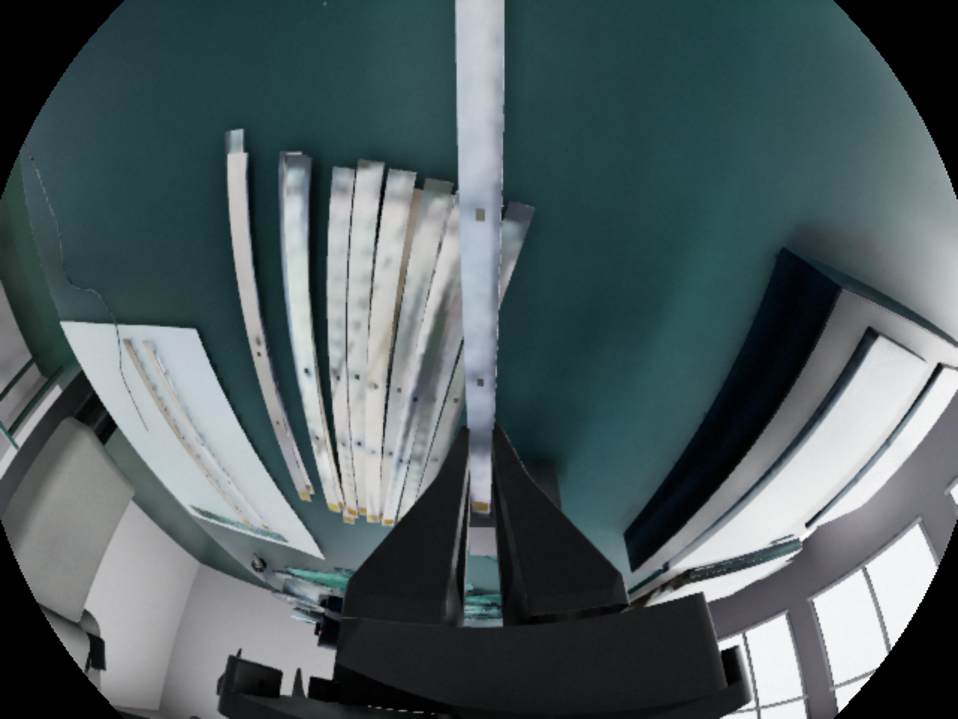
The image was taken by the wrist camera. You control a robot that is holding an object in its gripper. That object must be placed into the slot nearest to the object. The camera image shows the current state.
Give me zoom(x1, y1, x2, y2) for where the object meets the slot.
zoom(390, 420, 540, 570)
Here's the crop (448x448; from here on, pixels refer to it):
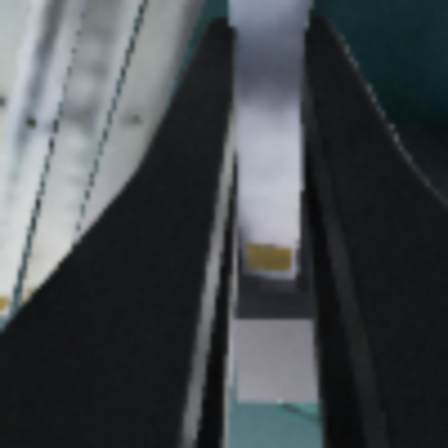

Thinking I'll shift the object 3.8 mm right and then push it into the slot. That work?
Not yet. Swing the object's rear end 3° away from the camera, pivoting on its leading end. Roll it 5° counterclockwise, as seen from its rear end. Then make that move, and push it straight in.

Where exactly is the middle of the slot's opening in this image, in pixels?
(291, 284)

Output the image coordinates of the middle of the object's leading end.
(269, 274)

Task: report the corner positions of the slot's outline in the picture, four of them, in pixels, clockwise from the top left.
(262, 278), (320, 278), (320, 291), (261, 290)

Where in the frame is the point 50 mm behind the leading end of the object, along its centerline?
(269, 119)

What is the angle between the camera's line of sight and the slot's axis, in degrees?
27°

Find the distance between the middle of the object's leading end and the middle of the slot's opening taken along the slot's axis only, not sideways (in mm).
3.8 mm

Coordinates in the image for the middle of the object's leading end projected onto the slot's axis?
(291, 275)

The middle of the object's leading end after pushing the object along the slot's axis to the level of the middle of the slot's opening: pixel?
(269, 284)

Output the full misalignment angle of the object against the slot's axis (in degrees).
3°
